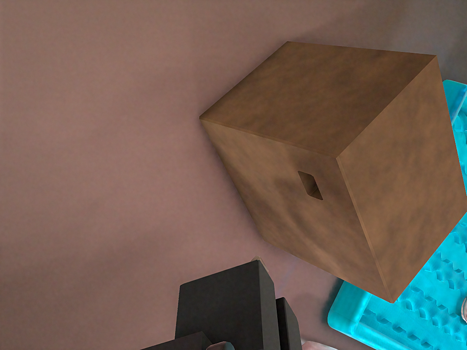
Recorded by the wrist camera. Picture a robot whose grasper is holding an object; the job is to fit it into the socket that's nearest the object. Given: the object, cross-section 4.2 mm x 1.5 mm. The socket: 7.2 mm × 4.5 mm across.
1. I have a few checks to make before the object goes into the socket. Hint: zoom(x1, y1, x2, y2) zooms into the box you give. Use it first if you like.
zoom(240, 120, 390, 270)
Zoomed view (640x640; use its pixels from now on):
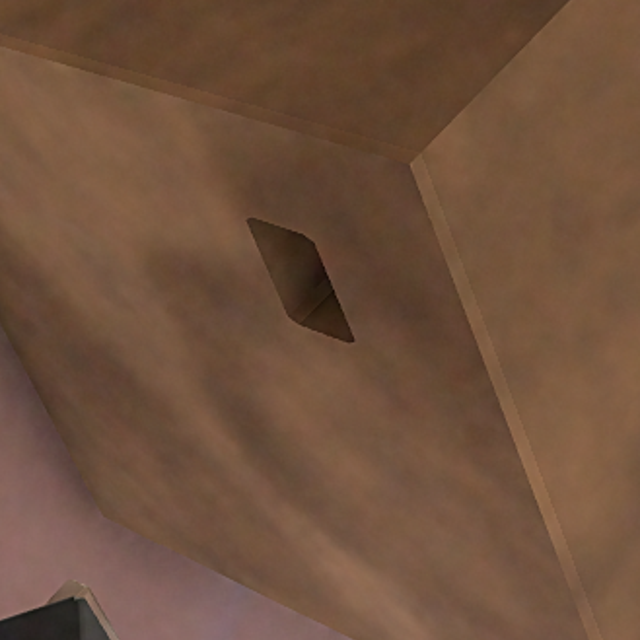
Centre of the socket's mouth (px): (300, 280)
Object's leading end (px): (97, 611)
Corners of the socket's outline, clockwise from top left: (243, 214), (312, 237), (357, 346), (290, 321)
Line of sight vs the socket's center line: 63.8°
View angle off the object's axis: 71.7°
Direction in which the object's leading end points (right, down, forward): [0.66, -0.64, 0.38]
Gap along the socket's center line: 18.9 mm
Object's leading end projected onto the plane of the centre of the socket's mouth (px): (361, 333)
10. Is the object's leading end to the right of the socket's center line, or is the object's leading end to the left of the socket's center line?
Right
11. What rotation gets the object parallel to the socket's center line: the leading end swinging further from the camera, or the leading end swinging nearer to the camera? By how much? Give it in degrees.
Nearer, 1.1°
